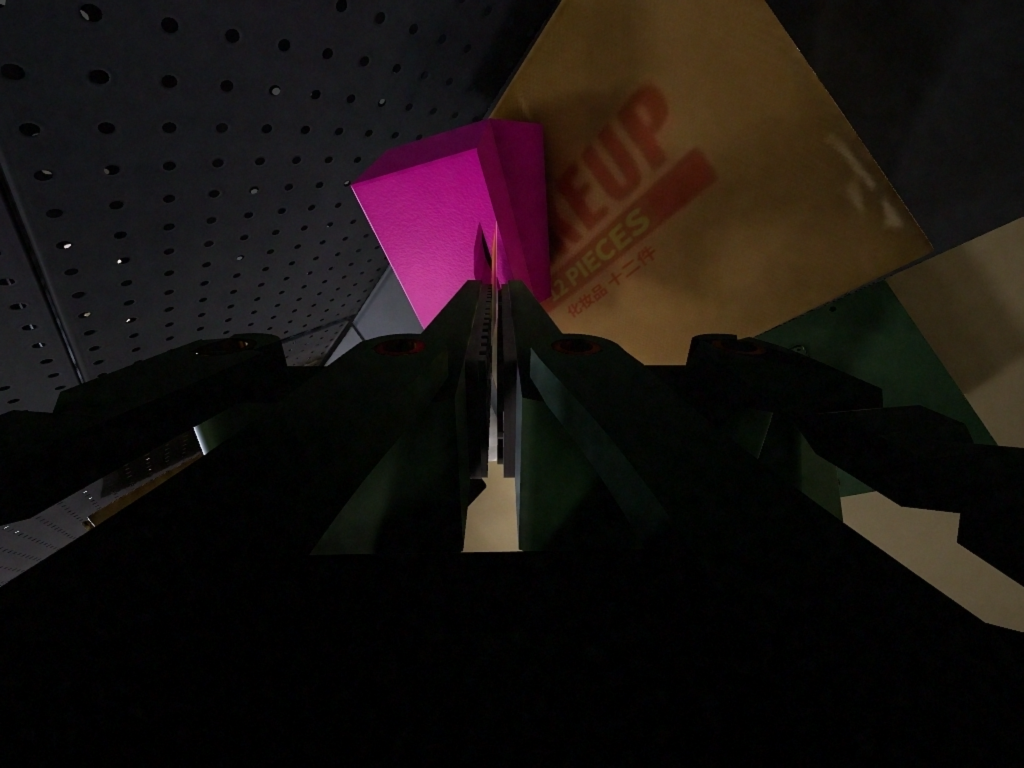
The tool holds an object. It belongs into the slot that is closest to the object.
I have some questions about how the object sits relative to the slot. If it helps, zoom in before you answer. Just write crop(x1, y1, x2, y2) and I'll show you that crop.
crop(390, 130, 650, 390)
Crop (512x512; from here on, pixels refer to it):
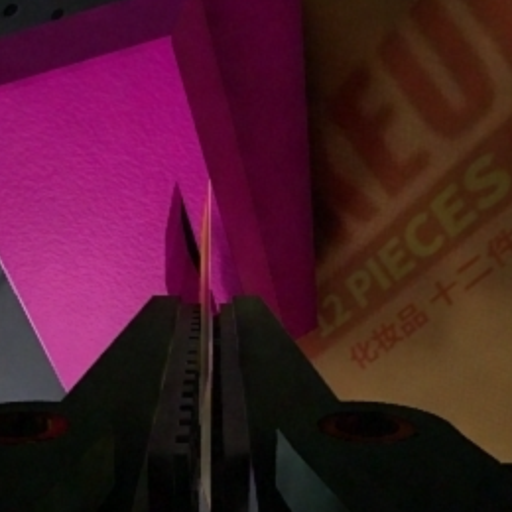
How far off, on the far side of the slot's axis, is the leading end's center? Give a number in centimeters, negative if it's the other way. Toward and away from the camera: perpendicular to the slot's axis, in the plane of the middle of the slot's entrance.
-0.6
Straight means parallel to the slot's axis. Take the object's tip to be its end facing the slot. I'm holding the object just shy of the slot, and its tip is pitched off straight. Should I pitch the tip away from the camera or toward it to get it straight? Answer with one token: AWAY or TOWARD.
AWAY
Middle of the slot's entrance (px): (195, 315)
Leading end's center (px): (229, 304)
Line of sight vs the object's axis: 35 degrees
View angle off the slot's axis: 31 degrees
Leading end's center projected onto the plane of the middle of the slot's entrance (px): (230, 292)
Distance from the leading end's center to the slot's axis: 0.9 cm
